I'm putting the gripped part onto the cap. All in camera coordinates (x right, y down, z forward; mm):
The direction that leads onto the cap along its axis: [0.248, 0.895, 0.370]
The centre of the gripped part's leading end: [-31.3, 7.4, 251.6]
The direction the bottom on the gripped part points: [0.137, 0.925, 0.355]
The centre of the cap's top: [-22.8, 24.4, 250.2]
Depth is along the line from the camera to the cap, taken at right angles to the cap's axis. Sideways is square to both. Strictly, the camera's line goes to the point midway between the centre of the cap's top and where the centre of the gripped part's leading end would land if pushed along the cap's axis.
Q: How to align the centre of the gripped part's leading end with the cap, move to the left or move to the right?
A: right
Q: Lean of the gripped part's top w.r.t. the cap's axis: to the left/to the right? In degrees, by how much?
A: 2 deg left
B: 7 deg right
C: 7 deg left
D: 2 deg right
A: B
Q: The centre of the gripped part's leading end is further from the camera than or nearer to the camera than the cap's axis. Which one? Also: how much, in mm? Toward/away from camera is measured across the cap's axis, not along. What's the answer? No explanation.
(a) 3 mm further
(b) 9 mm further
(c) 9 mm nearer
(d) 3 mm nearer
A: b
